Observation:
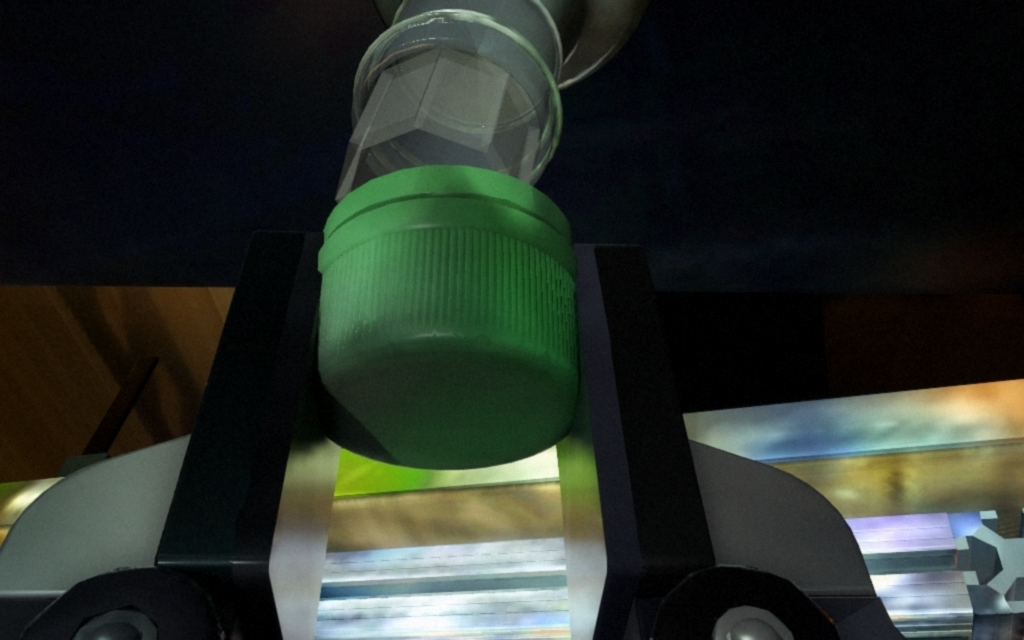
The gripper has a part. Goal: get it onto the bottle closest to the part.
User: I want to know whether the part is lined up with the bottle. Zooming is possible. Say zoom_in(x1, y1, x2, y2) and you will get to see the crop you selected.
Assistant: zoom_in(170, 70, 670, 570)
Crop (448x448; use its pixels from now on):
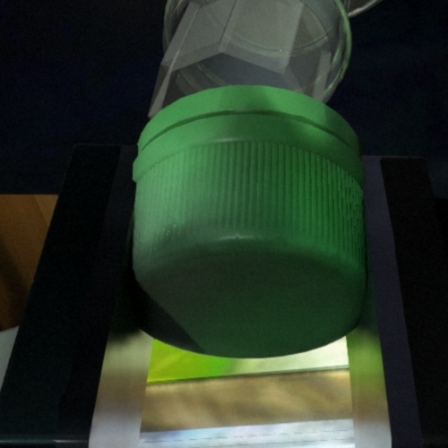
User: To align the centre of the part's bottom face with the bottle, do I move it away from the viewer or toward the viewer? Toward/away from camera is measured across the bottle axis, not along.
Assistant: away
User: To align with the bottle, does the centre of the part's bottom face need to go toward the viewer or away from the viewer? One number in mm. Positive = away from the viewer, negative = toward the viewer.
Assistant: 1
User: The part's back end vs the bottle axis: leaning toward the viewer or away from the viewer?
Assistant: away
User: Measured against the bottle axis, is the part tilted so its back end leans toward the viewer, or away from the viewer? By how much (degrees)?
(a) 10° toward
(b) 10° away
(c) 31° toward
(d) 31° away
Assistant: b
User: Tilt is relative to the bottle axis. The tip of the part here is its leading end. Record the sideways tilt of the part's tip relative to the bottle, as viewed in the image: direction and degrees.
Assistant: Left, 12°
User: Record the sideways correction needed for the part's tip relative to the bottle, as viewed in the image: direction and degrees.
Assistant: Right, 12°
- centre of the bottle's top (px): (231, 117)
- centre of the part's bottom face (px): (250, 161)
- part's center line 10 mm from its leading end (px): (249, 237)
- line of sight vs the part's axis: 52°
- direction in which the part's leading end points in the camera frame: [-0.03, -0.83, 0.55]
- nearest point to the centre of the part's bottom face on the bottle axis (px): (218, 160)
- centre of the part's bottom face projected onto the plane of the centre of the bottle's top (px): (262, 118)
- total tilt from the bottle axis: 15°
